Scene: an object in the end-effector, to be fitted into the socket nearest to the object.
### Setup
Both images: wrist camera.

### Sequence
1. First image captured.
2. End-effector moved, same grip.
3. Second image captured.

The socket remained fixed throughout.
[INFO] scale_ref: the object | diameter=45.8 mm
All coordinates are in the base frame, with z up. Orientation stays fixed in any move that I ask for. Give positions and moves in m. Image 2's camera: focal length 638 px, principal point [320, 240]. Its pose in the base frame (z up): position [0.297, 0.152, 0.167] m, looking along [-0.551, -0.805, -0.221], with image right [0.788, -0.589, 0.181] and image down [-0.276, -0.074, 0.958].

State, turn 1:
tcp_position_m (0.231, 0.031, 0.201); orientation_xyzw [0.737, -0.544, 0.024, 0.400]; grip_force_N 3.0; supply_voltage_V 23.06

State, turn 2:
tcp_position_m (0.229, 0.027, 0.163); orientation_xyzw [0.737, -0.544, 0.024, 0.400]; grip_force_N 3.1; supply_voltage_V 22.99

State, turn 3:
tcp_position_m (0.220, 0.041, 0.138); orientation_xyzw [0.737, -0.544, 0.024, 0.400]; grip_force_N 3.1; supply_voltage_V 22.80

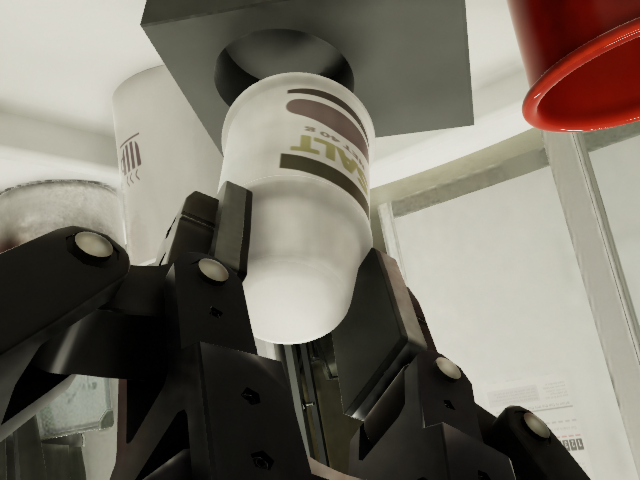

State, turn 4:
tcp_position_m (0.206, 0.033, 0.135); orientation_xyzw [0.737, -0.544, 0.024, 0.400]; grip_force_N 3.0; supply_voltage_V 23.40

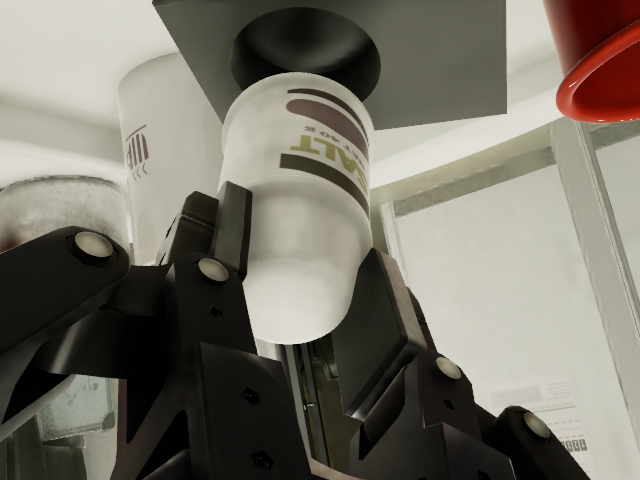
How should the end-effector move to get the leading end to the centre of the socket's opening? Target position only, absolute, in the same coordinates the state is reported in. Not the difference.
(0.209, 0.026, 0.109)
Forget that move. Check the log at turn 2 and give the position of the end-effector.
(0.229, 0.027, 0.163)
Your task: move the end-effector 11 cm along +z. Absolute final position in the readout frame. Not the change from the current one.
(0.206, 0.033, 0.245)
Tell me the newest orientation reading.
[0.737, -0.544, 0.024, 0.400]
